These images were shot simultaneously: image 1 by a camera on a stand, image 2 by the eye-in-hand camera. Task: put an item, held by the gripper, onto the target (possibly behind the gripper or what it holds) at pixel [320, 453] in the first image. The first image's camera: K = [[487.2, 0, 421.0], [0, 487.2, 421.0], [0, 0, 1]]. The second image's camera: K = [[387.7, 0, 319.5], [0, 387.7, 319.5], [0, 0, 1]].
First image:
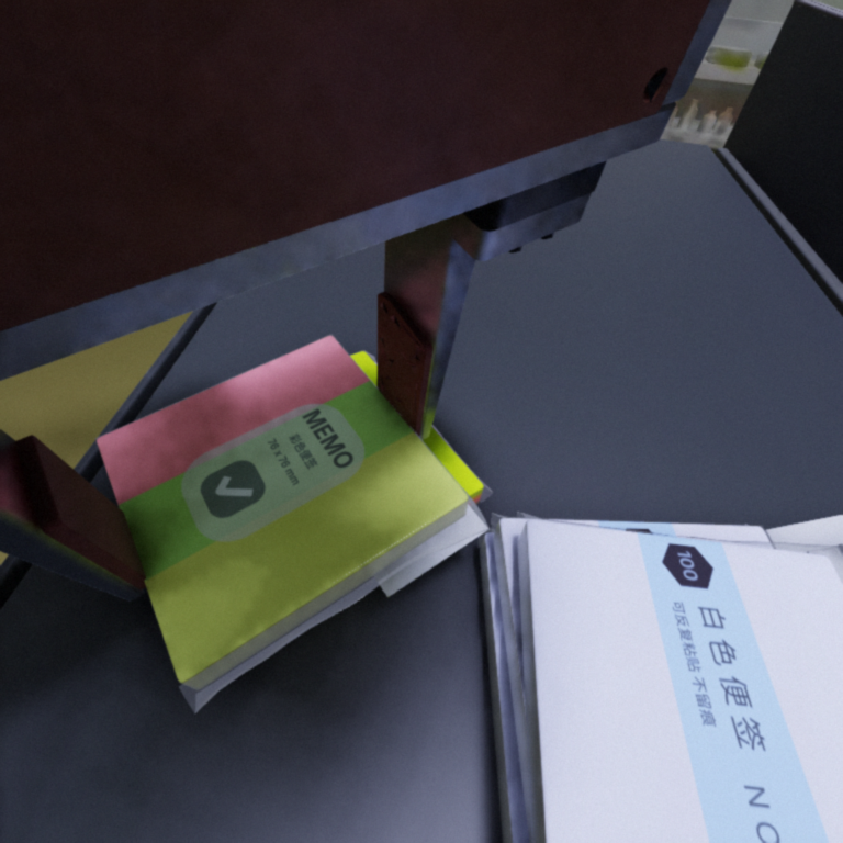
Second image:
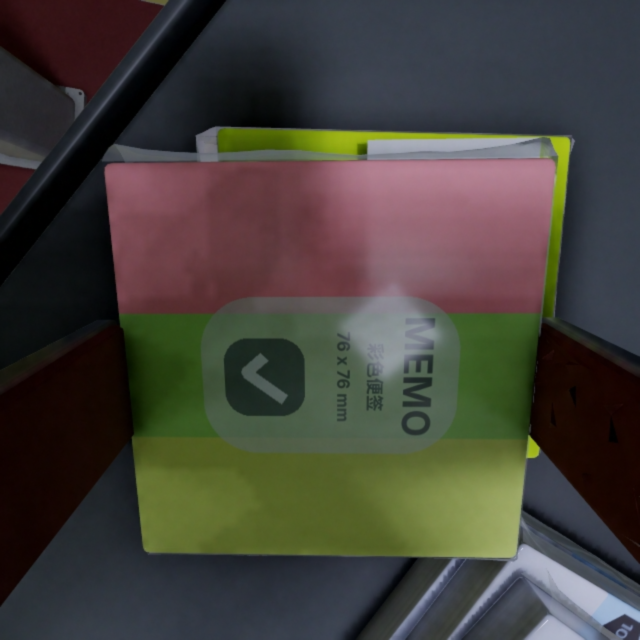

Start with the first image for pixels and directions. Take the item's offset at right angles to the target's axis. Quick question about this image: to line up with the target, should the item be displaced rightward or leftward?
It should be displaced rightward.
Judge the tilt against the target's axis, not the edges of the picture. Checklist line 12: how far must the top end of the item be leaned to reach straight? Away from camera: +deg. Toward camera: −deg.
3°
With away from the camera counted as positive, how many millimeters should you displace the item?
14.9 mm
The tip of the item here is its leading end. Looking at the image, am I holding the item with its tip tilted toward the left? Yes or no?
No
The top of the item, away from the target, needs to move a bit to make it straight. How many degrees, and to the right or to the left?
6° to the right
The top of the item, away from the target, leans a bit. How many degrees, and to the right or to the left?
6° to the left
